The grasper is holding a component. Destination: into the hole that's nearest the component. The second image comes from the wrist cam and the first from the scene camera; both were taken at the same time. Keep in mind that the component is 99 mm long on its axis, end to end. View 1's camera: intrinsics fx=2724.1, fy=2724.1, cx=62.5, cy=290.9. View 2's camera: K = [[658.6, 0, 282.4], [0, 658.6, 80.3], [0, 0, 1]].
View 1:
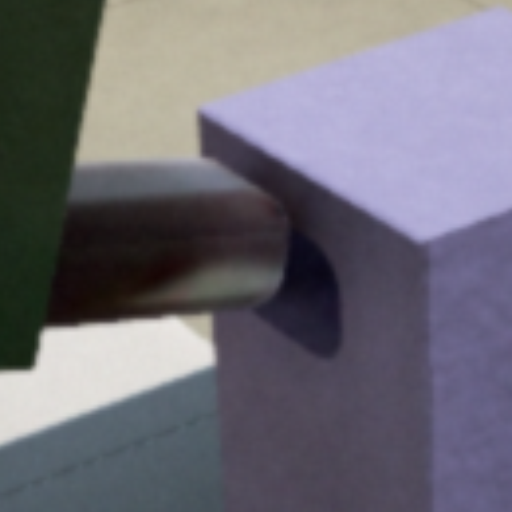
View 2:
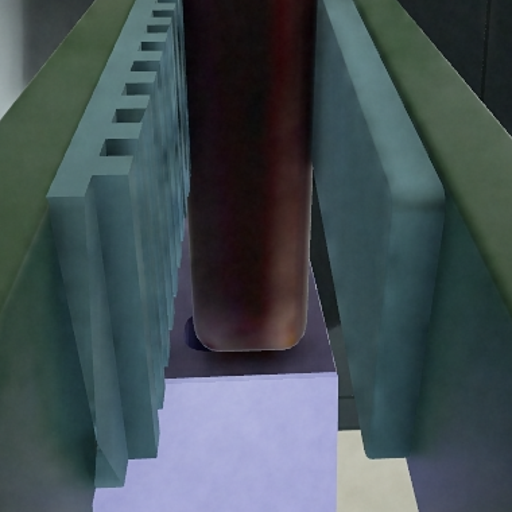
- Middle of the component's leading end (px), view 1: [253, 229]
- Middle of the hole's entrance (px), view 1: [285, 280]
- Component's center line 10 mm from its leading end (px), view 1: [159, 236]
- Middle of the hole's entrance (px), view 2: [239, 328]
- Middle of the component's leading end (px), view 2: [251, 334]
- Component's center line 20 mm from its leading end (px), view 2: [250, 222]
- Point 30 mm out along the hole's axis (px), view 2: [237, 140]
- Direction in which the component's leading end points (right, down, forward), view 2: [-0.01, 0.91, 0.41]
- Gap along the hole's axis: 2.0 mm
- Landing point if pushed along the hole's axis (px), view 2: [251, 346]
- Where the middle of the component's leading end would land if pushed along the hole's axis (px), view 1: [272, 222]
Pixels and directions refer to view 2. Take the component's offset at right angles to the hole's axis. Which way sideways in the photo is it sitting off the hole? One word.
right
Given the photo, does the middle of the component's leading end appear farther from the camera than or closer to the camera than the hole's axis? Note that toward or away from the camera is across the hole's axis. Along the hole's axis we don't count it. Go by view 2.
Closer
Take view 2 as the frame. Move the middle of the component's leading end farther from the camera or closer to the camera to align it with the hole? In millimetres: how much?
5.1 mm farther
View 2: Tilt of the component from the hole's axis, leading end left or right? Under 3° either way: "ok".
ok
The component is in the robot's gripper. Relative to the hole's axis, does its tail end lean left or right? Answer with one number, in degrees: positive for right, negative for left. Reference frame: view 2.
0
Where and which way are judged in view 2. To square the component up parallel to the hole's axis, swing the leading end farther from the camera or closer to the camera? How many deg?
15° closer
